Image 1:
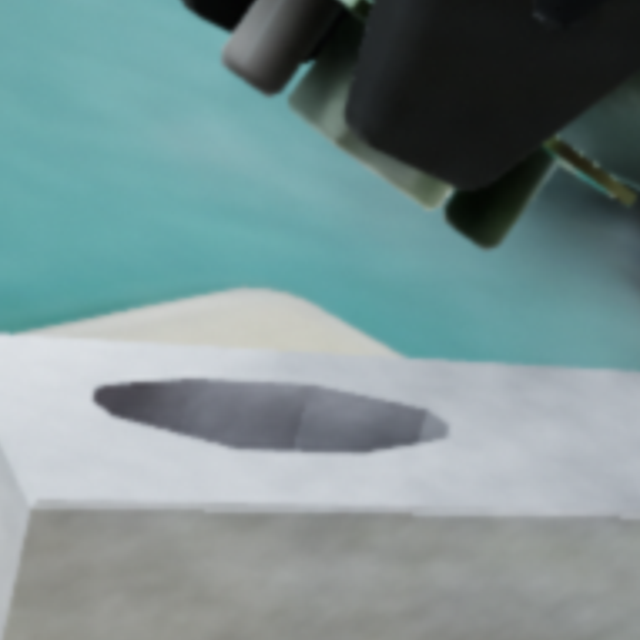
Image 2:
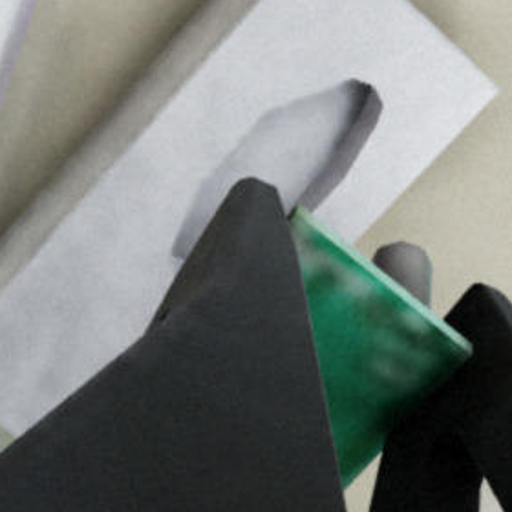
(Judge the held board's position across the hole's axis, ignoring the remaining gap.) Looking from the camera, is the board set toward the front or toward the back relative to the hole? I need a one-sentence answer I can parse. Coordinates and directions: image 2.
It is set toward the back.

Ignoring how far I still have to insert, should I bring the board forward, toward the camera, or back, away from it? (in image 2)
I should bring it forward.

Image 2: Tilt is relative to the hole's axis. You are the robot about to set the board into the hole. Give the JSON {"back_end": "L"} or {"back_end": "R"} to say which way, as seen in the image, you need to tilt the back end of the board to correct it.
{"back_end": "R"}

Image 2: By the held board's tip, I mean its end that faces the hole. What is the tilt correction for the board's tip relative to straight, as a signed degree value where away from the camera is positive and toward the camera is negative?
+21°
